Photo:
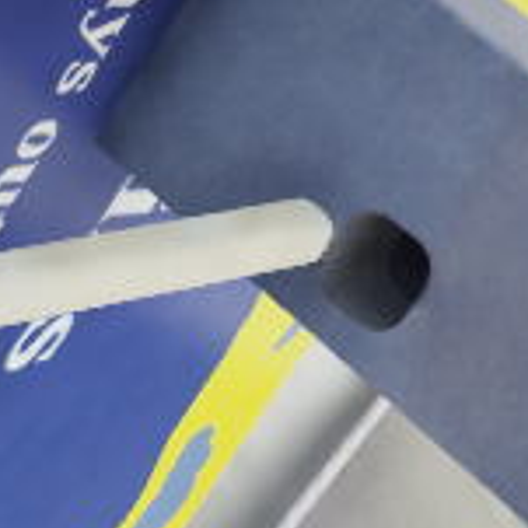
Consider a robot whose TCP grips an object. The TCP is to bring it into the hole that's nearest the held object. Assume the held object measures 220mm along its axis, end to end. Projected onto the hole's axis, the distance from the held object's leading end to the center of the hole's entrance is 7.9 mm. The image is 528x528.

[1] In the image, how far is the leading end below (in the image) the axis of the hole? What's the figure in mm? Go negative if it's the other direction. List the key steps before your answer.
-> Leading end at [307, 230], hole at [373, 271]
Gap along the axis ≈ 7.9 mm
Pushed straight in, it lands at [342, 227]
Its miss has a component of 47.5 px toward the top of the picture
Scale that way ≈ 10.64 px/mm
Offset = 47.5 / 10.64 = 4.5 mm
=> -4.5

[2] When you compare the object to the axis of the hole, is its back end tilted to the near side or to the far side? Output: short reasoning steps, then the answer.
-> If it were straight, the object would be seen about 25° from end-on
It's seen about 35° from end-on
Its back end leans 35 - 25 = 10° to the far side, so its leading end points to the near side
=> Far side

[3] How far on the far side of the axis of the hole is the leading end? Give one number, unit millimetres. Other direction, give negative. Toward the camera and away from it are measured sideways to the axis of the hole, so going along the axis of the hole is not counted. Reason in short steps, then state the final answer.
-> Leading end at [307, 230], hole at [373, 271]
Gap along the axis ≈ 7.9 mm
Pushed straight in, it lands at [342, 227]
Its miss has a component of 26.6 px to the far side
Scale that way ≈ 9.89 px/mm
Offset = 26.6 / 9.89 = 2.7 mm
=> +2.7

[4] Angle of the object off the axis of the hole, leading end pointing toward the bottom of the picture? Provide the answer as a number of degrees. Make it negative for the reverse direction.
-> -3

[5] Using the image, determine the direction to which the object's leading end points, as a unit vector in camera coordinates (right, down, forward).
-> [0.67, -0.14, 0.73]
